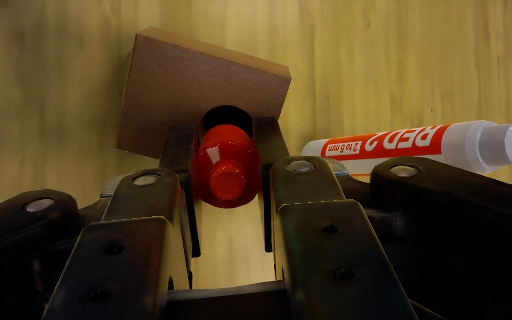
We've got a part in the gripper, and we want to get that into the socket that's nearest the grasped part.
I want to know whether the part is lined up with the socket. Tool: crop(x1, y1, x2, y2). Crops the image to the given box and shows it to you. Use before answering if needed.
crop(150, 30, 320, 200)
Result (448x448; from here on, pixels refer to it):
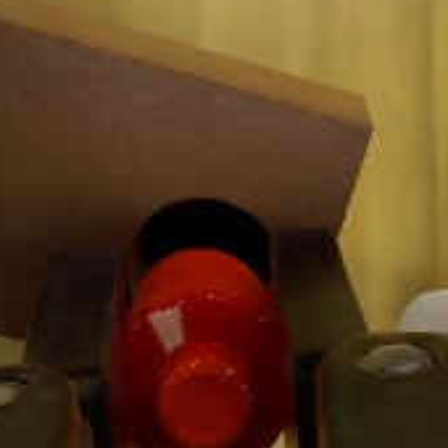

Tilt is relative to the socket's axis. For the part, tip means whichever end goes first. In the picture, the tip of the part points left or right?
left

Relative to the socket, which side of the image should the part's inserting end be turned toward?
Right

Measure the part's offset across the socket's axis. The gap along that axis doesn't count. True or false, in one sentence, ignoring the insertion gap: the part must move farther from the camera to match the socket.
False, it must not move farther from the camera.

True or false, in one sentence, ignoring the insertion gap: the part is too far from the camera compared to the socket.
True, it is too far from the camera.

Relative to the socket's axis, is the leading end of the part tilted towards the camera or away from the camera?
away

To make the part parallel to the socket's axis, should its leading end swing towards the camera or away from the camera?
towards

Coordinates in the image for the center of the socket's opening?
(204, 273)

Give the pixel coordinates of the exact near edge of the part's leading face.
(214, 248)

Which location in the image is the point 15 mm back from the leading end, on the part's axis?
(202, 356)

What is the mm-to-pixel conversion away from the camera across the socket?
8.2

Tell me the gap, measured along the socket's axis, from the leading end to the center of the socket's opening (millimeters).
3

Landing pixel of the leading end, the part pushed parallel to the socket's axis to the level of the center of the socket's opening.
(203, 303)

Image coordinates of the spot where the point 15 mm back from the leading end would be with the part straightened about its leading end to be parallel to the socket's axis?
(190, 365)

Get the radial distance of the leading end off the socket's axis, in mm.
4
